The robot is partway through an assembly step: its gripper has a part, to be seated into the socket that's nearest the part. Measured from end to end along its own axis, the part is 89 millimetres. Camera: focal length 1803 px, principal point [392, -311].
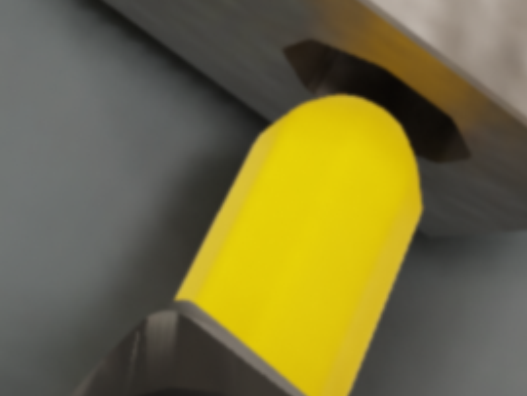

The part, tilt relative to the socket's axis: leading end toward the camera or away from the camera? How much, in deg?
away, 21 degrees
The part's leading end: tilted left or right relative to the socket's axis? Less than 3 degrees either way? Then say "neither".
left
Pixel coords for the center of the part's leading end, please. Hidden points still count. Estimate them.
[359, 129]
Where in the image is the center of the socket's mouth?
[375, 103]
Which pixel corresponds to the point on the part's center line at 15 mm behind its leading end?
[309, 240]
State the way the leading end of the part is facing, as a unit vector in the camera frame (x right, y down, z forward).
[0.33, -0.57, 0.76]
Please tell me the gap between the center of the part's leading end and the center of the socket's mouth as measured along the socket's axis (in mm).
2.9 mm
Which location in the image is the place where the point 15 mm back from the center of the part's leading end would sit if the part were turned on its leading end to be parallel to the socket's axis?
[288, 252]
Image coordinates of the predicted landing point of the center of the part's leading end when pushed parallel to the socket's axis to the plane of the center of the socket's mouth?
[372, 107]
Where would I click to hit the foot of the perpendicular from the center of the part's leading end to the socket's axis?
[362, 125]
